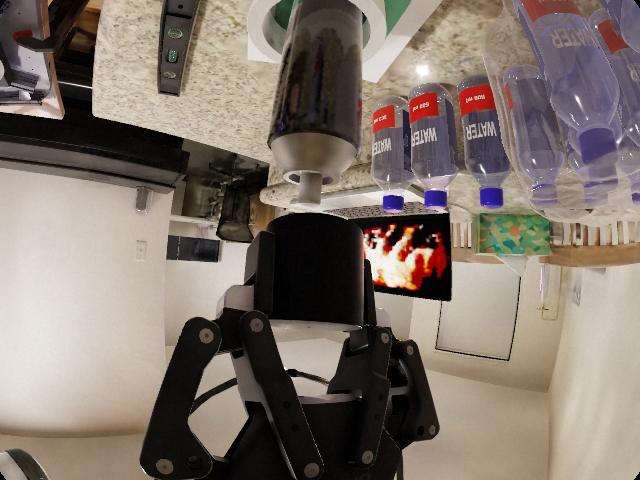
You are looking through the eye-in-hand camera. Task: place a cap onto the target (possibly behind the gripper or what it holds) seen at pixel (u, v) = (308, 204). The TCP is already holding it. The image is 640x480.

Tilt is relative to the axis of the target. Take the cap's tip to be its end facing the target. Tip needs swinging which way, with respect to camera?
Toward the camera.
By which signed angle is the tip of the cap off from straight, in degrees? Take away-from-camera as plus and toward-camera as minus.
+20°
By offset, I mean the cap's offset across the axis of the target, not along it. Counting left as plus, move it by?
4.1 mm
